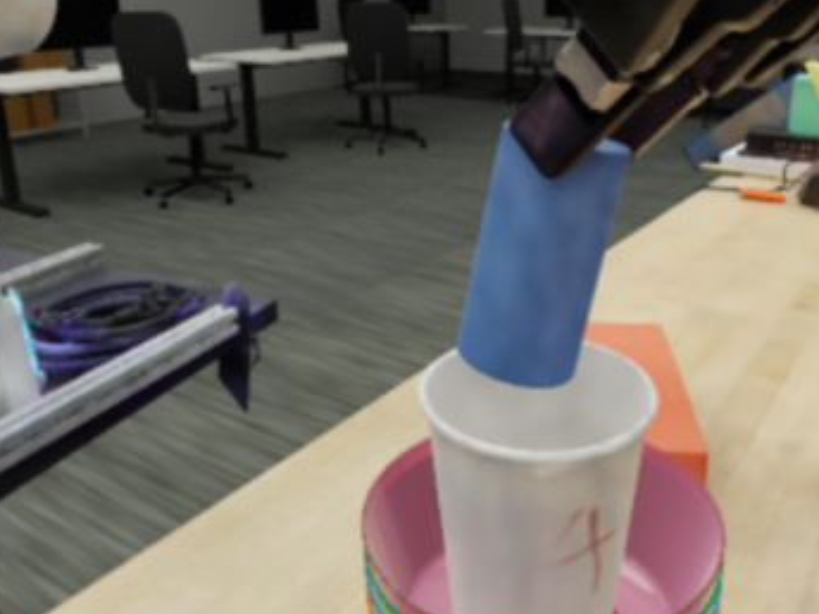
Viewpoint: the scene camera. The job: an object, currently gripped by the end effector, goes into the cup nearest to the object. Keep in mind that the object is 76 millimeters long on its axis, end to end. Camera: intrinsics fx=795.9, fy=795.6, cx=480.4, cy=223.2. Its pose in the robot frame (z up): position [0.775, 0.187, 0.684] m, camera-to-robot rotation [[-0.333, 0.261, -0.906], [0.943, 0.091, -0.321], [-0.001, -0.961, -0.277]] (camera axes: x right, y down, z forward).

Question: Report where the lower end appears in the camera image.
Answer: [515, 358]
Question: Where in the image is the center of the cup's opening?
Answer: [536, 385]
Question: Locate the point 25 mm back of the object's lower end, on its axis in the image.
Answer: [532, 288]
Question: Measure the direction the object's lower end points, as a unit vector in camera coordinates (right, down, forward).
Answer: [-0.21, 0.94, 0.27]
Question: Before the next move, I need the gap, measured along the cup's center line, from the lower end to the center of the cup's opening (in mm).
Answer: 7
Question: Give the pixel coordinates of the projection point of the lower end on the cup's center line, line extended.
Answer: [536, 366]
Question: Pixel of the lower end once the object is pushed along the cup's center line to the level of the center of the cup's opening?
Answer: [515, 377]
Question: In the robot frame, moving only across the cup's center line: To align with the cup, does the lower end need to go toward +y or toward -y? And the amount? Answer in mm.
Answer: 8 mm +y
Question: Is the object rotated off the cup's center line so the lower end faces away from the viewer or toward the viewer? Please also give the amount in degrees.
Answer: 1 degree toward
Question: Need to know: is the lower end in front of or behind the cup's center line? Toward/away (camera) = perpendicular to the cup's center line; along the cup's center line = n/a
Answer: Behind
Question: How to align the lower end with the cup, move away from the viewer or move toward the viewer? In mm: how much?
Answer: 6 mm toward
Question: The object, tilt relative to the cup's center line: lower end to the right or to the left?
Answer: Left
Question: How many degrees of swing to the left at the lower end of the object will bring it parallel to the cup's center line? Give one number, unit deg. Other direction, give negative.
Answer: -12
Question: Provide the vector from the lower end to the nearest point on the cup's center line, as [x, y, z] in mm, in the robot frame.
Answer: [3.4, 8.3, 0.0]
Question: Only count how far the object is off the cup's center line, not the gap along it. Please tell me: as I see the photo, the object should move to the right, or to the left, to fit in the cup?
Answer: To the right
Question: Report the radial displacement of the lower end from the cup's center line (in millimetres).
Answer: 9
